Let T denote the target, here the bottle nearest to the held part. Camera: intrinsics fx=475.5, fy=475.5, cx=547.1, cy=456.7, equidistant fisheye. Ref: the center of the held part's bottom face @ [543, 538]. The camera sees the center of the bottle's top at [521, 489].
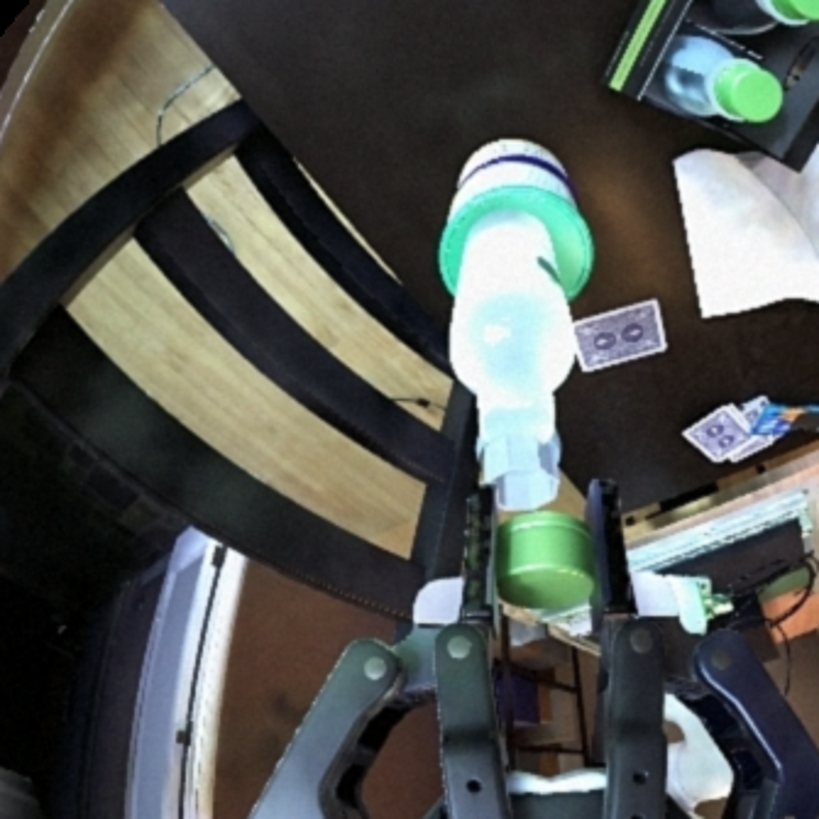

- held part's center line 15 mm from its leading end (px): [544, 588]
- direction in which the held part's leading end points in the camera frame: [-0.03, -0.76, 0.65]
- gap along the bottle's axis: 13.8 mm
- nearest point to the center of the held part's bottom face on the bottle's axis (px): [524, 531]
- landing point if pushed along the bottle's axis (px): [539, 498]
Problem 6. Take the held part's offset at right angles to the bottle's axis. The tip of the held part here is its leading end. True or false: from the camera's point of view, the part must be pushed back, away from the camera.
False
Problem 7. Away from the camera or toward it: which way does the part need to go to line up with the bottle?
toward
